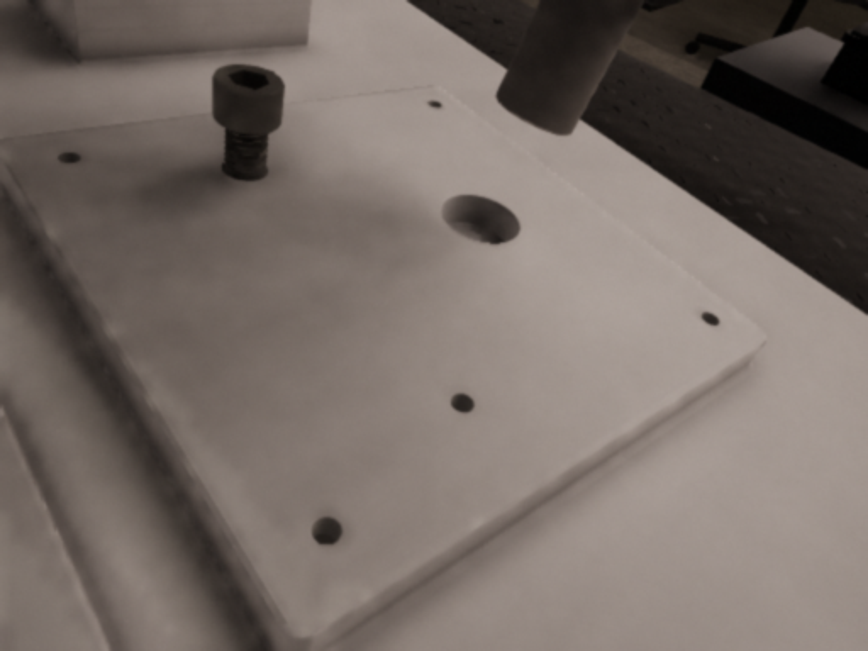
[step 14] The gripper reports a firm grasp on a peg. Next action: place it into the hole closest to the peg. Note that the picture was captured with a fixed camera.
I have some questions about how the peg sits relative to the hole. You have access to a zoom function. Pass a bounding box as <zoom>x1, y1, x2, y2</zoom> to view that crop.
<zoom>300, 0, 700, 400</zoom>
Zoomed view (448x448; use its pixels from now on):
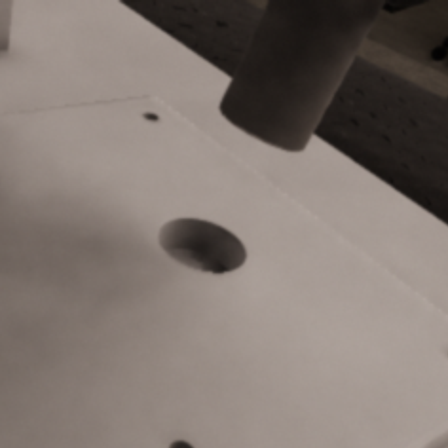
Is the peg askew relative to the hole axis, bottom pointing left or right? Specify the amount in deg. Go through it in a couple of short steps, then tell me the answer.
Bottom at (260, 129)
20 mm back along its center line: (321, 11)
If it were straight, that would be at (302, 8)
The difference has a component of 18.9 px right
At about 6.53 px/mm, that's 18.9 / 6.53 = 2.9 mm
Its rear end leans asin(2.9 / 20) = 8° that way, so its bottom points left
Answer: left, 8 deg
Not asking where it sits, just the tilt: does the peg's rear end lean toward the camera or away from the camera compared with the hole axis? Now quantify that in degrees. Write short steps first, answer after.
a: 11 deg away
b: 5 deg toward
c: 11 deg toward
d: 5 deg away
If it were straight, the peg would be seen about 67° from end-on
It's seen about 78° from end-on
Its rear end leans 78 - 67 = 11° away from the camera, so its bottom points toward the camera
Answer: a
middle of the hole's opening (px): (202, 243)
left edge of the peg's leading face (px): (217, 108)
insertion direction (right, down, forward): [-0.22, 0.72, 0.66]
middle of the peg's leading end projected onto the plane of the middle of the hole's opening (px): (219, 248)
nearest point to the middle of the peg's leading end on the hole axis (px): (241, 124)
